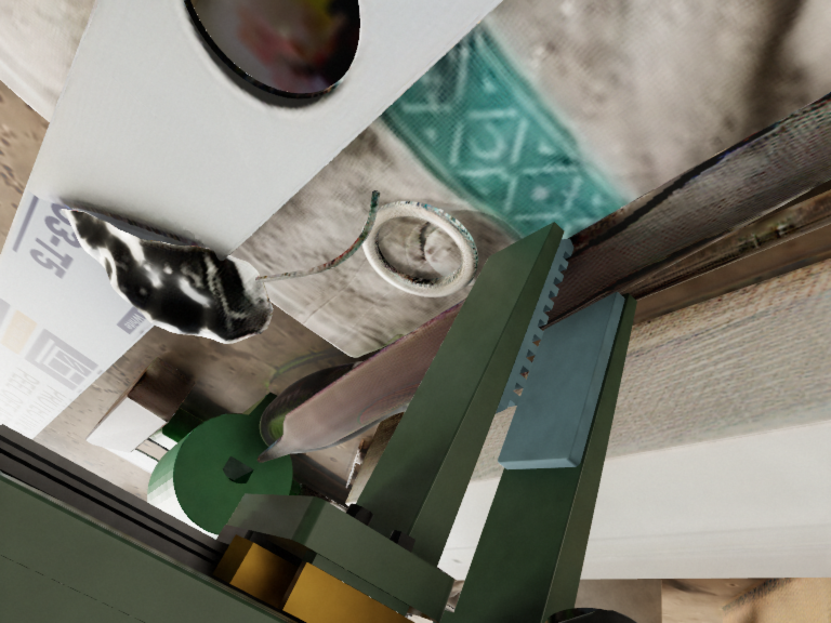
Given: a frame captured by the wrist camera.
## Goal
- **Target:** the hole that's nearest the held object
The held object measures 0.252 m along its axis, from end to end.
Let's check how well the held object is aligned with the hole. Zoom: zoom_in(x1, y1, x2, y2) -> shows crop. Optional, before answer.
zoom_in(180, 400, 290, 510)
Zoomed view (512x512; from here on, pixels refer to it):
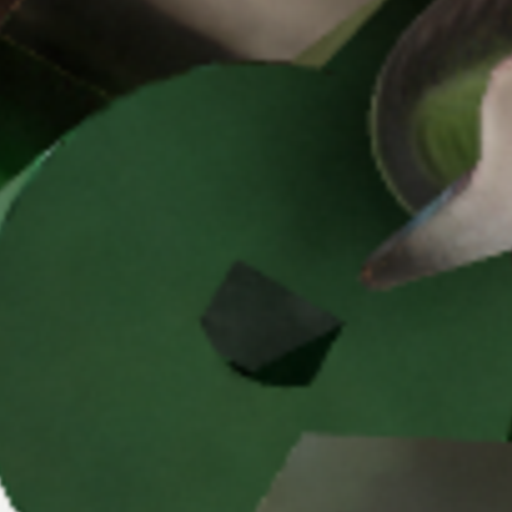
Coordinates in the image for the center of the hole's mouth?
[267, 332]
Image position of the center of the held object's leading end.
[371, 277]
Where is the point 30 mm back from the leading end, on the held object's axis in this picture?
[501, 206]
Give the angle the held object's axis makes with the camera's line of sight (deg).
26°
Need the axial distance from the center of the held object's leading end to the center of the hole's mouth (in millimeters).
18.3 mm
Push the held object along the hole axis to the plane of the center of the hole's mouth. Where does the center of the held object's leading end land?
[306, 312]
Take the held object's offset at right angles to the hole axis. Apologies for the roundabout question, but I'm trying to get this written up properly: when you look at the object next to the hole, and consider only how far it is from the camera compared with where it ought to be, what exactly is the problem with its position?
It's too far from the camera
